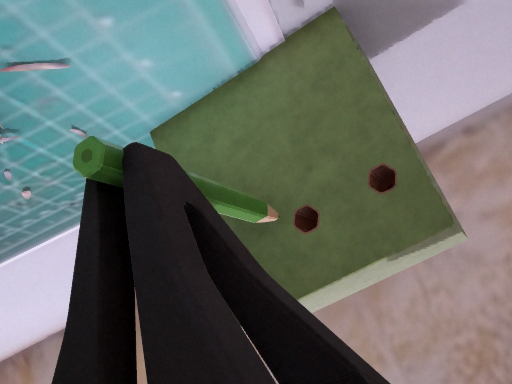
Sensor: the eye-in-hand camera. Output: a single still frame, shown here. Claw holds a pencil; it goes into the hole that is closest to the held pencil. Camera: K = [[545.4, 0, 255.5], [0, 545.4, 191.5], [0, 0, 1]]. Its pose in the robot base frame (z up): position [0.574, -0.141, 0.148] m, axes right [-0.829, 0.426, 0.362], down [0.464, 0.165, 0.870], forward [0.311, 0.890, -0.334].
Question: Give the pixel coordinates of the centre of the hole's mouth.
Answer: (306, 219)

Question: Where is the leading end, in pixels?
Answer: (280, 217)

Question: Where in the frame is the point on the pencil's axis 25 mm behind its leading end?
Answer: (249, 207)

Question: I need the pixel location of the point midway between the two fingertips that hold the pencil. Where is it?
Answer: (130, 161)

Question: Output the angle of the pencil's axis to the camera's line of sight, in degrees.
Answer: 23

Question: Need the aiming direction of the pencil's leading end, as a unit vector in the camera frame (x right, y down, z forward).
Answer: [0.42, 0.16, 0.89]

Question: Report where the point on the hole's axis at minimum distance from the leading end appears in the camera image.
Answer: (299, 216)

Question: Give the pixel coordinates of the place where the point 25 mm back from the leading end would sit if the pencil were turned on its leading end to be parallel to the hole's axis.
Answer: (248, 207)

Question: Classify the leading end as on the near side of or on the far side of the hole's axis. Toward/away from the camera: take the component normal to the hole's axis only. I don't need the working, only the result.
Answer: far side

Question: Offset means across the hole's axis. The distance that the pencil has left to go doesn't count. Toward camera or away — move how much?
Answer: 6 mm toward the camera.

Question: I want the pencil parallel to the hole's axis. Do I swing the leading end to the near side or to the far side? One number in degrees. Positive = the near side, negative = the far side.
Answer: 1

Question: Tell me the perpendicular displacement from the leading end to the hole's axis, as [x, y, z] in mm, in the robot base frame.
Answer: [-6.3, 0.0, 2.7]

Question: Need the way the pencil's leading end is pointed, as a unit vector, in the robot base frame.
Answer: [0.01, 1.00, -0.01]

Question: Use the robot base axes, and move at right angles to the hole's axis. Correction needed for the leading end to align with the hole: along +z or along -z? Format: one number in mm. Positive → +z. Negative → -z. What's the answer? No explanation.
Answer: 3

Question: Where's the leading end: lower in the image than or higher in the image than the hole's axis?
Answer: lower

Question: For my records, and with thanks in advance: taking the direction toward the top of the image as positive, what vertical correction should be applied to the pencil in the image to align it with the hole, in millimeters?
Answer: +2 mm
